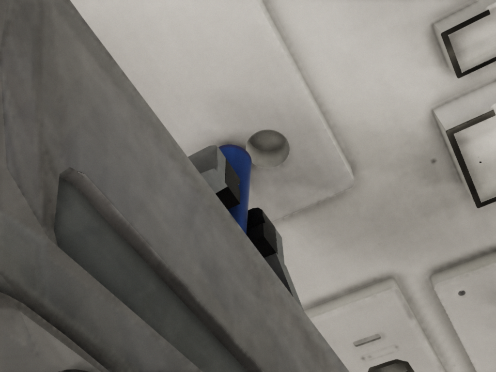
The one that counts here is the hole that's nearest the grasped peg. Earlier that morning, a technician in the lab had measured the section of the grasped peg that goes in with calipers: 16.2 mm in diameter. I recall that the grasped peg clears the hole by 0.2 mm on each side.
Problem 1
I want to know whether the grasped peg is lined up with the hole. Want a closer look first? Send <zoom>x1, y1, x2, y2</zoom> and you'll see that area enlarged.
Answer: <zoom>150, 70, 320, 240</zoom>
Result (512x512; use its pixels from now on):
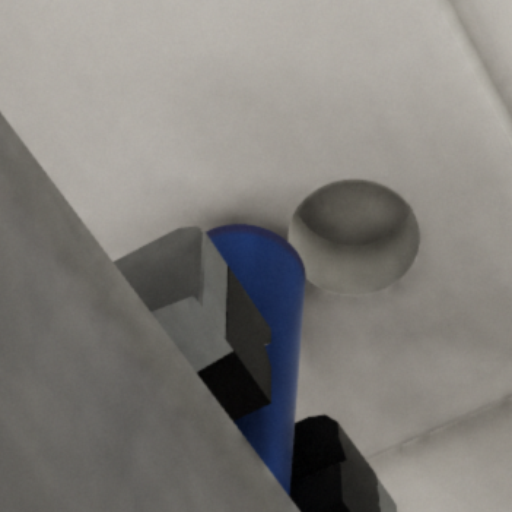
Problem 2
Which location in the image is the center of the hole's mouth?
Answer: (353, 239)
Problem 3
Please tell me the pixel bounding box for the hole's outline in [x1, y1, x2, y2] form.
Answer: [289, 181, 419, 295]
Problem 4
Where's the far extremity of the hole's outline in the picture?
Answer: (349, 296)
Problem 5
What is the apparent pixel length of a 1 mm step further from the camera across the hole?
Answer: 6.8
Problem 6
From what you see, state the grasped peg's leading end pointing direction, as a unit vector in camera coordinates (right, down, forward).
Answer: [0.05, -0.64, 0.77]
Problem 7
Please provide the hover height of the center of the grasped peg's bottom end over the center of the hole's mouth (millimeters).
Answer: 4.0 mm
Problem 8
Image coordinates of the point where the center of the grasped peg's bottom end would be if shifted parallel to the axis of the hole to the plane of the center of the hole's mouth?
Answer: (244, 258)
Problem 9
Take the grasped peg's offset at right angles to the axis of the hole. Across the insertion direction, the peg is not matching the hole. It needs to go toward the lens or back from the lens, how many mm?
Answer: Toward the lens, 3.7 mm.
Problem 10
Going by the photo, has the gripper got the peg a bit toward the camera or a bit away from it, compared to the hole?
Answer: A bit away from the camera, 3.7 mm.
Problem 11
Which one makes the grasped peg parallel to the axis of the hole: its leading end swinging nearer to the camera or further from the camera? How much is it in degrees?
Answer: further, 7.6 degrees
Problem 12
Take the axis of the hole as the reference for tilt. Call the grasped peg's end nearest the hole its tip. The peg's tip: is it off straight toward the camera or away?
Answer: Toward, by 7.6°.
